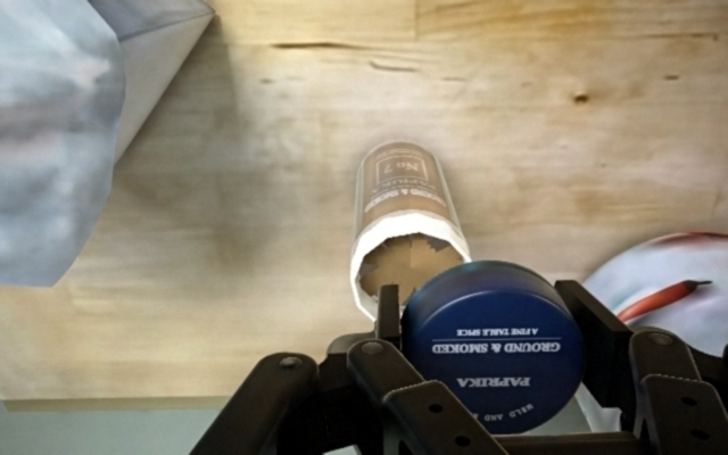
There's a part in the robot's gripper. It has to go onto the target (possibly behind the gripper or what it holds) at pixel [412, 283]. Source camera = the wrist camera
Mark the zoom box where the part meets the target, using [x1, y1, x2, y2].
[330, 95, 690, 455]
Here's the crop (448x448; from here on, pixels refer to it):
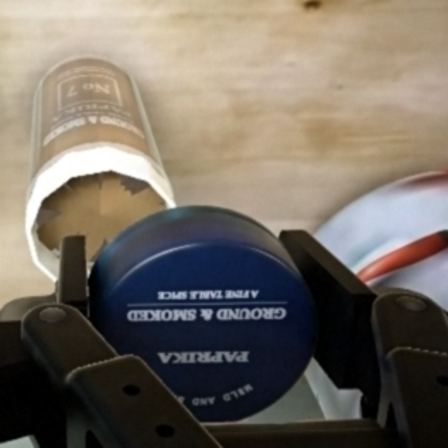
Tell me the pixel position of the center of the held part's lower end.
(189, 300)
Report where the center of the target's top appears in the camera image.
(103, 234)
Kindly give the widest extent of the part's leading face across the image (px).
214
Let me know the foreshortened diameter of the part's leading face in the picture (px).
178
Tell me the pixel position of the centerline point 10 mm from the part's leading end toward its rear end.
(198, 325)
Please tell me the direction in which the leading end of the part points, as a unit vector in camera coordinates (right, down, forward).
[0.02, -0.37, 0.93]
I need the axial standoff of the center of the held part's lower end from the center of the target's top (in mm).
34.9
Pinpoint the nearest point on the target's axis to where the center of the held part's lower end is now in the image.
(114, 312)
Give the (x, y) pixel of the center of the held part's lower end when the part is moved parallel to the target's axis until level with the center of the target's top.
(165, 223)
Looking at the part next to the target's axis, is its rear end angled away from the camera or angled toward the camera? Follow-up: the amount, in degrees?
5° toward
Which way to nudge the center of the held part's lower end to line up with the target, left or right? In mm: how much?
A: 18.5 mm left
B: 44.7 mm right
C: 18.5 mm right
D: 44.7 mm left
A
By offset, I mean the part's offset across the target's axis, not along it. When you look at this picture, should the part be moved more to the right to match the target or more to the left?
left
